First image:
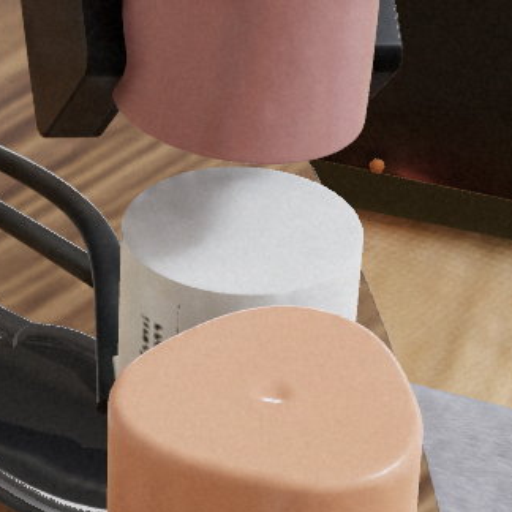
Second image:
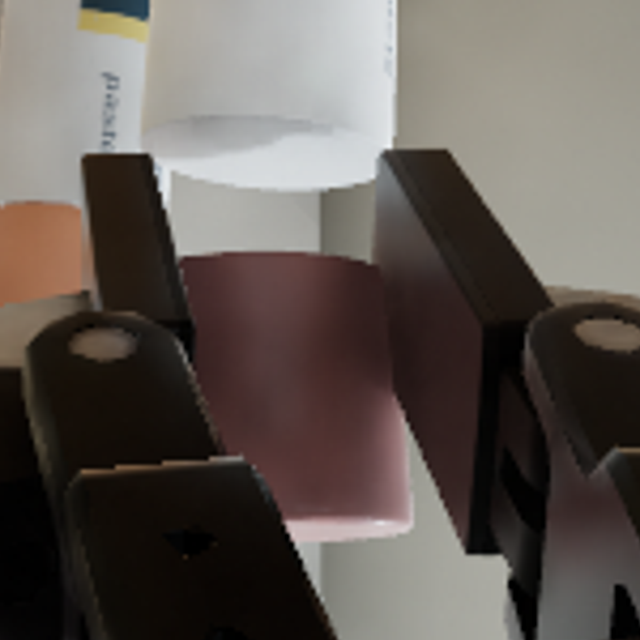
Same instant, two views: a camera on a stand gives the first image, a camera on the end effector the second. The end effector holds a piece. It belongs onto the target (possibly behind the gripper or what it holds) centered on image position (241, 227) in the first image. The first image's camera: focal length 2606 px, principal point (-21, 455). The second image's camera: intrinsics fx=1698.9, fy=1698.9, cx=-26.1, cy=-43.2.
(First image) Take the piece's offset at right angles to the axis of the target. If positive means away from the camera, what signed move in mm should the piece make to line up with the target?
-2.3 mm
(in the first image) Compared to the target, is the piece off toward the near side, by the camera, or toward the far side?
Toward the far side, 2.3 mm.
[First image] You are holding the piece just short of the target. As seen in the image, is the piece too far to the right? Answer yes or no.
No
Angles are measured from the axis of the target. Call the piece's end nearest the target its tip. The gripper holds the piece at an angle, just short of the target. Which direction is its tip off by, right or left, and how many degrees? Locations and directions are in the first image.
Left, 5 degrees
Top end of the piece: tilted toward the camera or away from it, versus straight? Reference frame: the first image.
Away
